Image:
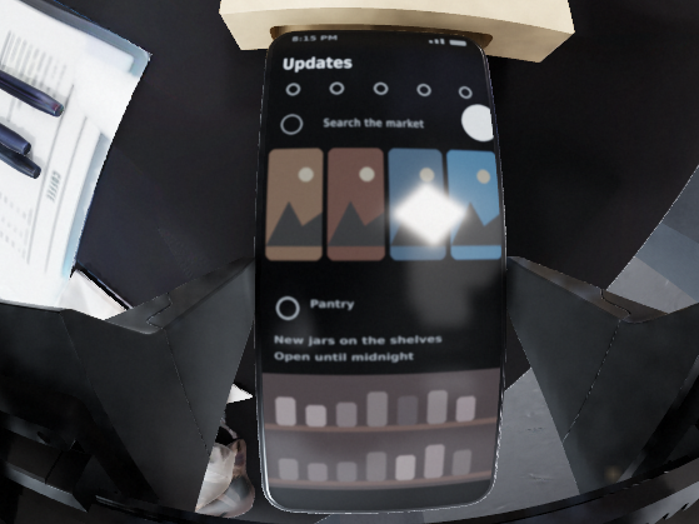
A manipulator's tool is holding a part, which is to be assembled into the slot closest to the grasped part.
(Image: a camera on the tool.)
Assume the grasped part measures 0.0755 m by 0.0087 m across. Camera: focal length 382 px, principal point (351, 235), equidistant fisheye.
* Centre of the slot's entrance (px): (383, 33)
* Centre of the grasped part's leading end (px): (377, 33)
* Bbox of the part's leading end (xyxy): [280, 29, 472, 45]
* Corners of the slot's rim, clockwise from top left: (267, 26), (496, 35), (484, 49), (273, 43)
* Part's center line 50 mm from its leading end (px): (381, 169)
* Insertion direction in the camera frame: [0.00, -1.00, -0.02]
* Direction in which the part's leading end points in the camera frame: [0.00, -0.99, 0.11]
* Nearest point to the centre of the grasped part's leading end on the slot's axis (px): (383, 36)
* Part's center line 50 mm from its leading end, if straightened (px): (379, 173)
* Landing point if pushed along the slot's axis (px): (377, 30)

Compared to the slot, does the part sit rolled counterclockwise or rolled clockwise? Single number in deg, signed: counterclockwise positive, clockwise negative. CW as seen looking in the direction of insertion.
0.6

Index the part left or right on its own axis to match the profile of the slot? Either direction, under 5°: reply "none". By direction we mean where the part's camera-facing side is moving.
none

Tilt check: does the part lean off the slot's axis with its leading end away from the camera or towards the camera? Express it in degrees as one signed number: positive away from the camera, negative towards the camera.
7.2

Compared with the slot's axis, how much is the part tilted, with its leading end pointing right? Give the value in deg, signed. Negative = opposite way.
-0.9

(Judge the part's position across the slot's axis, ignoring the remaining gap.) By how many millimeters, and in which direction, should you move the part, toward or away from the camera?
2.2 mm away from the camera
